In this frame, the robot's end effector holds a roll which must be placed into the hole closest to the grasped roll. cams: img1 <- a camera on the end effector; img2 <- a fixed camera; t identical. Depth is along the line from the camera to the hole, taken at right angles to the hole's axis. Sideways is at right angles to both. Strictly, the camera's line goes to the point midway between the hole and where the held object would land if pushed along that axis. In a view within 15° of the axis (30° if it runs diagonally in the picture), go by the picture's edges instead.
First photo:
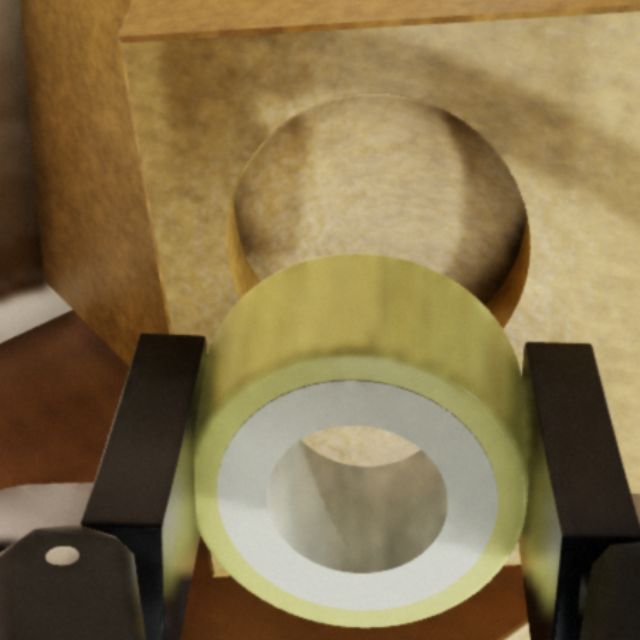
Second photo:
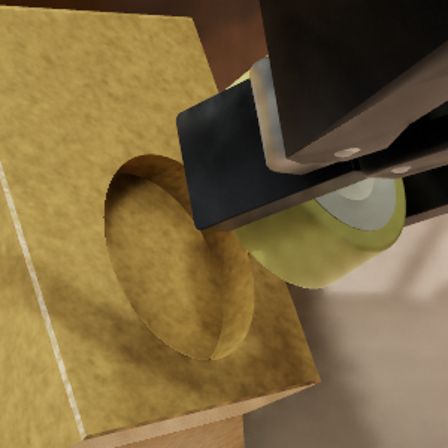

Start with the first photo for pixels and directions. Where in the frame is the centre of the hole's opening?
(378, 249)
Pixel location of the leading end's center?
(363, 396)
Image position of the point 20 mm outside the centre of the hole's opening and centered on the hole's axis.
(373, 342)
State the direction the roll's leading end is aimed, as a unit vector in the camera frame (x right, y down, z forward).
[0.02, -0.58, 0.82]
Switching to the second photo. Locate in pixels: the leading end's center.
(274, 189)
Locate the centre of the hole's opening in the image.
(181, 255)
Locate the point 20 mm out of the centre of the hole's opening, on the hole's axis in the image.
(250, 216)
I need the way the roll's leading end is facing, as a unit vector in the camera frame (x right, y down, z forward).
[-0.61, 0.45, 0.65]
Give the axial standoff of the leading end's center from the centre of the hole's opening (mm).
26.7
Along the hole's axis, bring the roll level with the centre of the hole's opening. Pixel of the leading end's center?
(181, 242)
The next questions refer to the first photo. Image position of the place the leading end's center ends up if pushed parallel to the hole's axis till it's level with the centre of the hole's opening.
(370, 267)
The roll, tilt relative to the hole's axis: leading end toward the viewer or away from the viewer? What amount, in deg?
4.8° toward
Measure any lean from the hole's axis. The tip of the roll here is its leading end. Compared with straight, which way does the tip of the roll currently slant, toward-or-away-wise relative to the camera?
Toward the camera
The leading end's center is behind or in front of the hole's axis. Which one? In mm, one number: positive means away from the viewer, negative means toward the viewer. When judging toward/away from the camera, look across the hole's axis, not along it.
+2.7
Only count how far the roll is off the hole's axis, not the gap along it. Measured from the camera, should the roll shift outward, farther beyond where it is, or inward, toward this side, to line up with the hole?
Inward
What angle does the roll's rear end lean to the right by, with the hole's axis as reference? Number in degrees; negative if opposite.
+0.5
